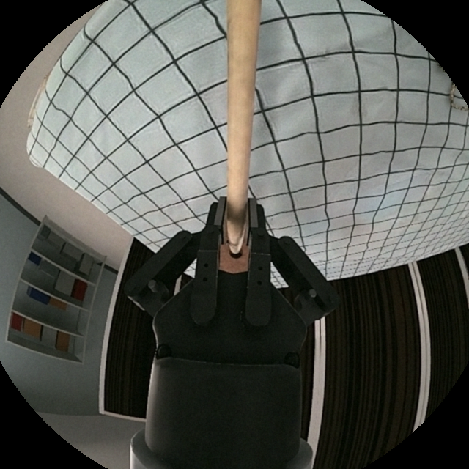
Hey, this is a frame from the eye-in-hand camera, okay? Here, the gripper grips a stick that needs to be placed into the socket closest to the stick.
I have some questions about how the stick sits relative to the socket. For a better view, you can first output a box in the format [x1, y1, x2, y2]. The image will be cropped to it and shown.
[200, 180, 300, 280]
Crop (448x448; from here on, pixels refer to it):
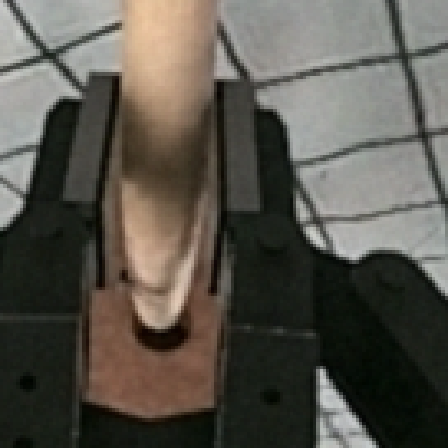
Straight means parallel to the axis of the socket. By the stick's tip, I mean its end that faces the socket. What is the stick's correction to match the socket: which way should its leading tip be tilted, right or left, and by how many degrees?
Right, 2 degrees
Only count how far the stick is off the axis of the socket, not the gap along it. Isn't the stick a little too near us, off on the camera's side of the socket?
Yes
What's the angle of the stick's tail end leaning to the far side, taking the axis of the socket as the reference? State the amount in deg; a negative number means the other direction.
4
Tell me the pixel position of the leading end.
(159, 312)
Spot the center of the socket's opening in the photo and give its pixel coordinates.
(161, 324)
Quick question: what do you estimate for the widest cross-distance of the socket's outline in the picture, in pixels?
62 px
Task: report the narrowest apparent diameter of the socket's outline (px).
55 px
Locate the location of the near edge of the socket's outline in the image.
(162, 352)
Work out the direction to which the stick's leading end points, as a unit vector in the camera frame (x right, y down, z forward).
[-0.02, 0.59, 0.80]
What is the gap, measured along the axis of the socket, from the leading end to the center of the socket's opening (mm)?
11 mm
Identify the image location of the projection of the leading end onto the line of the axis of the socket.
(161, 304)
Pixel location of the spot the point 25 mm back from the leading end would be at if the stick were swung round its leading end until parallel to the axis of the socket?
(158, 262)
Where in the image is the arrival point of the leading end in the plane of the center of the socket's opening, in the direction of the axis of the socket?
(159, 331)
